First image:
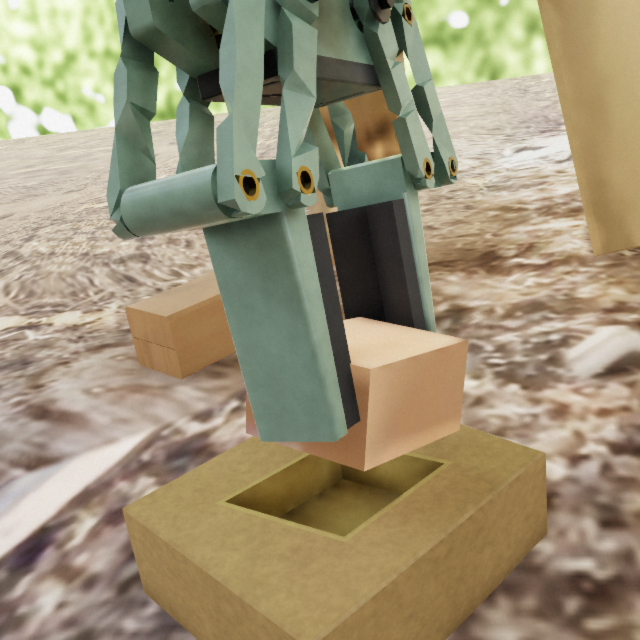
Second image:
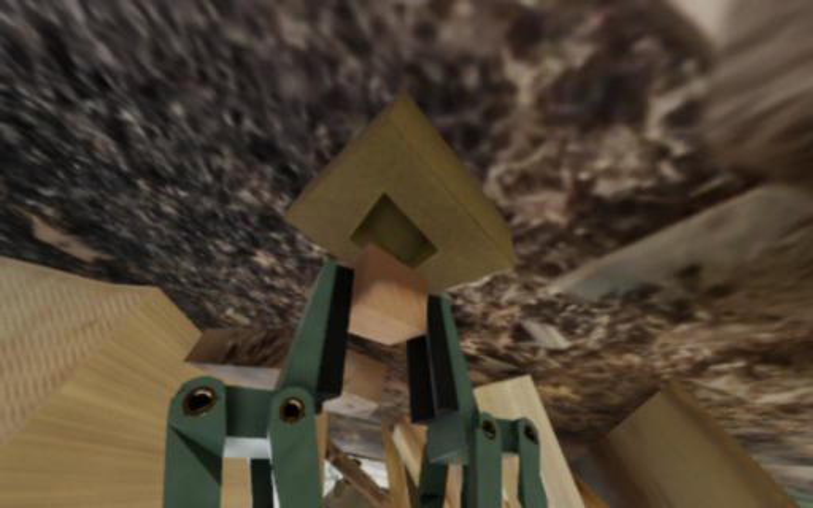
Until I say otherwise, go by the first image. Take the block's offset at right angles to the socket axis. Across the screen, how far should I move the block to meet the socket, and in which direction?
7.0 mm to the left
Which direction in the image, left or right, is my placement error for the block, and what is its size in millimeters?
Right, 7.0 mm
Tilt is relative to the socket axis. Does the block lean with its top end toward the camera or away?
away
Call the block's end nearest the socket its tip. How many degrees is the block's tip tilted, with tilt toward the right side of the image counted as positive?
-10°
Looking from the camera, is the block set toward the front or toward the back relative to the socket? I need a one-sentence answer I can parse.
It is set toward the front.
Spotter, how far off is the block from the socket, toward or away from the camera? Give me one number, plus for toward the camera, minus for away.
+1.5 mm
